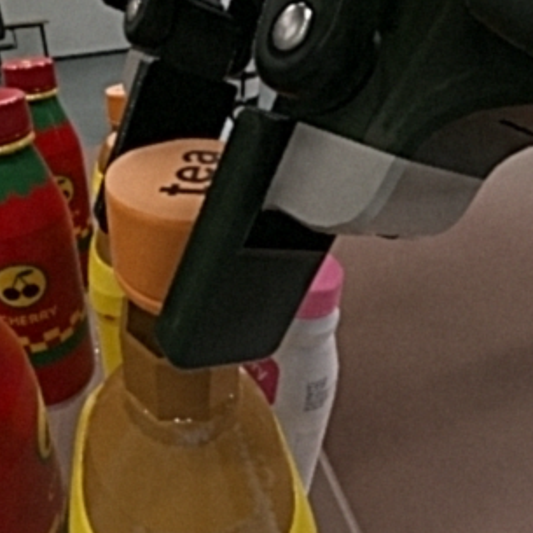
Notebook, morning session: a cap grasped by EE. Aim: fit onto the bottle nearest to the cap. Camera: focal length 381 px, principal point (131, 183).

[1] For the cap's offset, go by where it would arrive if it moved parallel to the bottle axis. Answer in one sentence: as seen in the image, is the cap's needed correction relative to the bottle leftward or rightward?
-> Its needed correction is leftward.

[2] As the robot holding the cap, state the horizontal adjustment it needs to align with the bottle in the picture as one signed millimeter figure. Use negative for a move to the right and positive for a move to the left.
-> +2.7 mm

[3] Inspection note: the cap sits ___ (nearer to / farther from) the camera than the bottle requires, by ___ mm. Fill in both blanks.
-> Farther from, 3.4 mm

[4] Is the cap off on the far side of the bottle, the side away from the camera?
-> Yes
